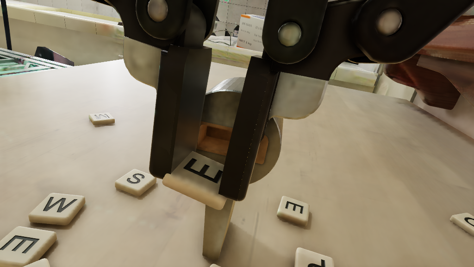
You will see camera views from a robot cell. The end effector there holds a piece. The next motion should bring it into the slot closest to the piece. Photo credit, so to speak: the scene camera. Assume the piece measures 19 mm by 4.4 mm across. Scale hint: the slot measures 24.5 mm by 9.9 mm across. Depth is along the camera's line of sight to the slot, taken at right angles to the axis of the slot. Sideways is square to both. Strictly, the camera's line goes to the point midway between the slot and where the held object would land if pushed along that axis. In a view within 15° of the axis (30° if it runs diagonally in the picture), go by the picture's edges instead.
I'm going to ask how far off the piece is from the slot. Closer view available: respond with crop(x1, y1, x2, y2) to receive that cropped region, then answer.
crop(130, 100, 270, 240)
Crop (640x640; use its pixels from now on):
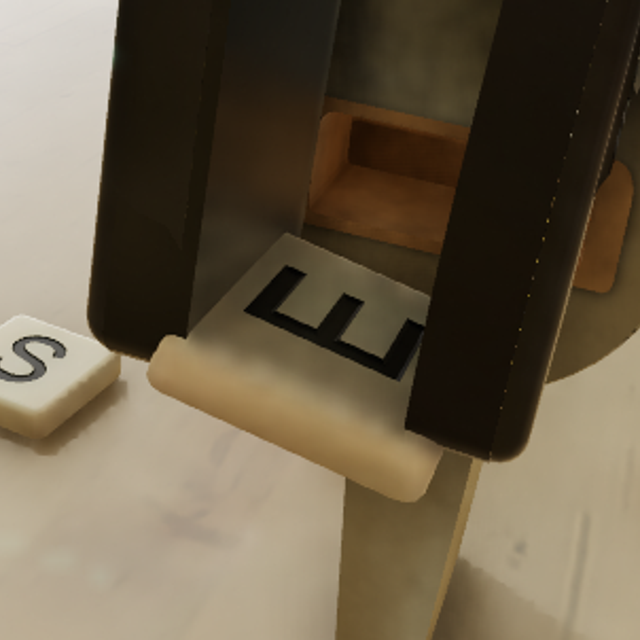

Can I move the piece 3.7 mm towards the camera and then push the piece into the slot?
No. Swing the piece's tail end 4 deg away from the camera, pivoting on its leading end. Roll it 12 deg counterclockwise, as seen from its tail end. Then make that move, and push it straight in.

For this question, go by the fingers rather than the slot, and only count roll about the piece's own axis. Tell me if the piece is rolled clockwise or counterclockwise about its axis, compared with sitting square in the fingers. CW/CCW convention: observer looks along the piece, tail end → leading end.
clockwise
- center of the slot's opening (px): (449, 191)
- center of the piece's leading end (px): (372, 293)
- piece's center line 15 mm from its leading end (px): (307, 387)
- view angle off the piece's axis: 29 deg
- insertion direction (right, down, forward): [0.19, -0.36, 0.91]
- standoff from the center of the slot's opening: 13.8 mm
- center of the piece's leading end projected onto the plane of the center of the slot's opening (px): (417, 217)
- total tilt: 5 deg
